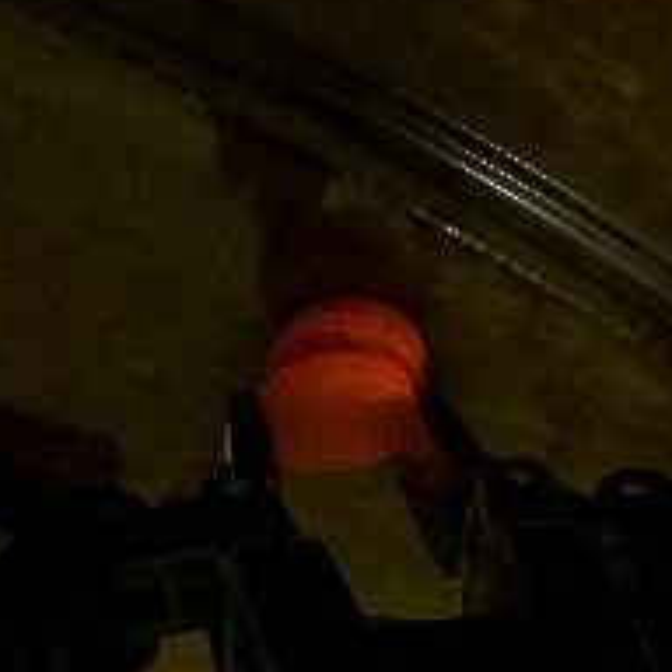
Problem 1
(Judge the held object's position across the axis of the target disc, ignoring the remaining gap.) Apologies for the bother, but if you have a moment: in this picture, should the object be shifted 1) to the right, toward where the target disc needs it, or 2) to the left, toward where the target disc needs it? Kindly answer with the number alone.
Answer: 1
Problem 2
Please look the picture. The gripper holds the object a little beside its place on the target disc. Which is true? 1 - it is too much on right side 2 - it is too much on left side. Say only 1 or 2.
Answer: 2
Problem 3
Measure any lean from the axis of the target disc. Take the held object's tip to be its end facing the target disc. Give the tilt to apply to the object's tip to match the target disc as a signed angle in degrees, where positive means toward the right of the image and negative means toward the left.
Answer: +9°
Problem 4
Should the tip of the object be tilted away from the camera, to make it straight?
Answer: Yes
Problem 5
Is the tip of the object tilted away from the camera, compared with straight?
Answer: No
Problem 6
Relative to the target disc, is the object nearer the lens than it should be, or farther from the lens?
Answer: Nearer
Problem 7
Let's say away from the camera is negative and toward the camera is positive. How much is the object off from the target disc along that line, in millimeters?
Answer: +3.8 mm
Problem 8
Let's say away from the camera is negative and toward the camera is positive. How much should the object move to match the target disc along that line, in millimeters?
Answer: -3.8 mm
